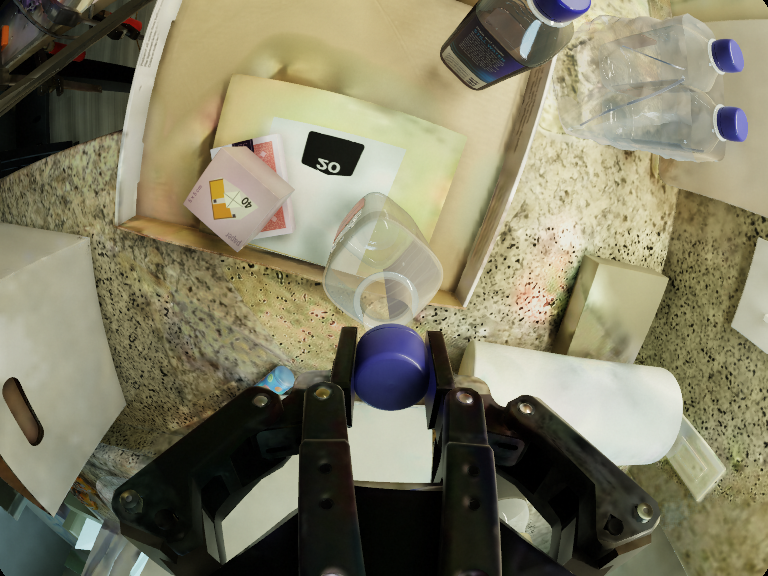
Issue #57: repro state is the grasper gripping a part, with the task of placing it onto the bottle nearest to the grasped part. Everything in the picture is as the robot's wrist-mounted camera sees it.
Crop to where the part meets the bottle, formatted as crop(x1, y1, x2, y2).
crop(300, 260, 460, 420)
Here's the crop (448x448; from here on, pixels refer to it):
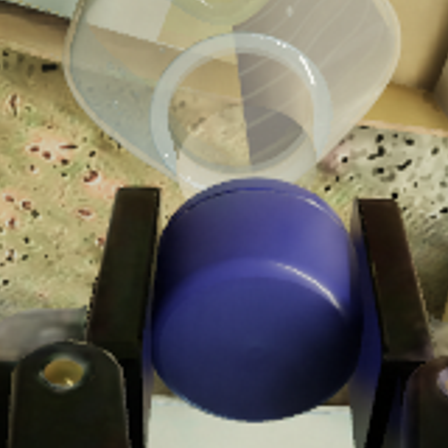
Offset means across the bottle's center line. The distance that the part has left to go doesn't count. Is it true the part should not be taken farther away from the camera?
Yes
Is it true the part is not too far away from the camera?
No
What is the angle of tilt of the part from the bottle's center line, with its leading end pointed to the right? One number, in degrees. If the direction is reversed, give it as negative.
+4
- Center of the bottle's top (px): (247, 169)
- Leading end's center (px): (254, 257)
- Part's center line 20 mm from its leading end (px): (255, 344)
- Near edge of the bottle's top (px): (239, 106)
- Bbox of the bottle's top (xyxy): [177, 106, 317, 227]
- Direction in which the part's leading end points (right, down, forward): [0.01, -0.41, 0.91]
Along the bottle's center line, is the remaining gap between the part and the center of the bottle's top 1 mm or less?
No
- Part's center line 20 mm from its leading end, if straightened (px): (265, 344)
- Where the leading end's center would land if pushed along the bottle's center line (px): (247, 197)
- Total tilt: 4°
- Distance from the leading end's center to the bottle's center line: 5.3 mm
